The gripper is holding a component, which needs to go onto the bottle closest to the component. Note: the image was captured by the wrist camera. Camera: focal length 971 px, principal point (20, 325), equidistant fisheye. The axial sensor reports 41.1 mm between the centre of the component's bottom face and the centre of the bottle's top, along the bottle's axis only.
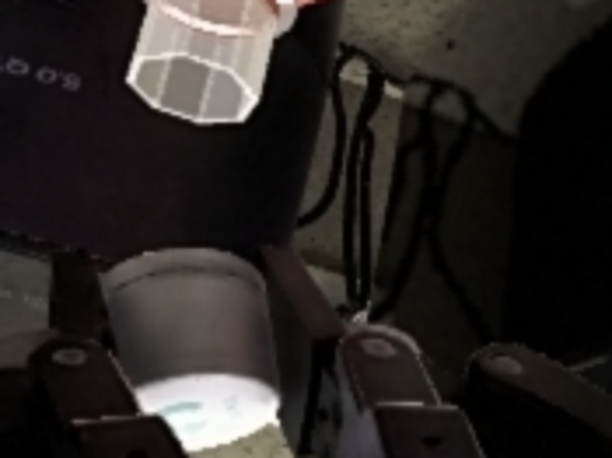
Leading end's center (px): (176, 297)
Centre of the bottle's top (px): (191, 89)
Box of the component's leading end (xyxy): [87, 245, 264, 341]
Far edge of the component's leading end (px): (171, 341)
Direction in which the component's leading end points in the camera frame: [-0.04, -0.86, 0.51]
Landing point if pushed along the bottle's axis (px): (226, 96)
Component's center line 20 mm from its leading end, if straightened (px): (147, 406)
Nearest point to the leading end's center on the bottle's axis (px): (138, 288)

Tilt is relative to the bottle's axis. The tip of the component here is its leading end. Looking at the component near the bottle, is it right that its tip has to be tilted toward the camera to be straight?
Yes

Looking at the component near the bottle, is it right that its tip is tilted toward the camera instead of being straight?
No

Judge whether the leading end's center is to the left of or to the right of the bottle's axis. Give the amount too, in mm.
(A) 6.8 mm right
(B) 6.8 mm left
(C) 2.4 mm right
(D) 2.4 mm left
A

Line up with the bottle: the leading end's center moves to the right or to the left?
Left

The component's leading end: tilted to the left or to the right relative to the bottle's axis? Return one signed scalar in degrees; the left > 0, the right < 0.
19.0

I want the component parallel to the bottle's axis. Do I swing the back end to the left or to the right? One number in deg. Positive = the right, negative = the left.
-19.0
